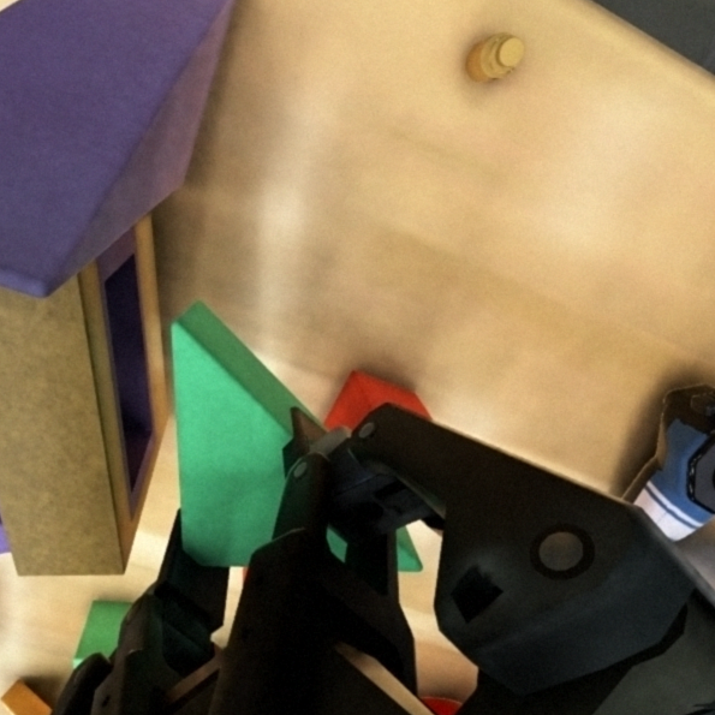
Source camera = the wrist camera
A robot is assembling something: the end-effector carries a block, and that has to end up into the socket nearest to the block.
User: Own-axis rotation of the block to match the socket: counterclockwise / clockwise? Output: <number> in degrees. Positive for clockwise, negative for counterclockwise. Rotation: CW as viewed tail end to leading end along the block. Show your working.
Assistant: Across its leading end, its midline runs from (183,309) to (193,527)
Matched to the socket, that would run from (179,314) to (196,515)
So it's rolled about 9° clockwise
=> -9
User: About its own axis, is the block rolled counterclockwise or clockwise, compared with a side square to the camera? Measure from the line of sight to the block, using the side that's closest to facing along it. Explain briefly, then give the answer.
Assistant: Across its leading end, its midline runs from (183,309) to (193,527)
Square to the camera, that would run from (192,311) to (184,549)
So it's rolled about 24° counterclockwise
=> counterclockwise
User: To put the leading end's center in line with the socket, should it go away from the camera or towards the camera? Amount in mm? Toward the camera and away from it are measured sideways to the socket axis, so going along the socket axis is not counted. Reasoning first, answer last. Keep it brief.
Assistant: Leading end at (188,425), socket at (133,371)
Gap along the axis ≈ 22.2 mm
Pushed straight in, it lands at (117,426)
Its miss has a component of 14.2 px towards the camera
Scale that way ≈ 0.77 px/mm
Offset = 14.2 / 0.77 = 18.4 mm
=> away, 18.4 mm
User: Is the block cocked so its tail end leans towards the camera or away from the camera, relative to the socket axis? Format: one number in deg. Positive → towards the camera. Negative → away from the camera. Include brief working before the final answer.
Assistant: If it were straight, the block would be seen about 83° from end-on
It's seen about 80° from end-on
Its tail end leans 83 - 80 = 3° towards the camera, so its leading end points away from the camera
=> 3
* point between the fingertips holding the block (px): (256,474)
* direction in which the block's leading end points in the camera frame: [-1.00, -0.01, 0.05]
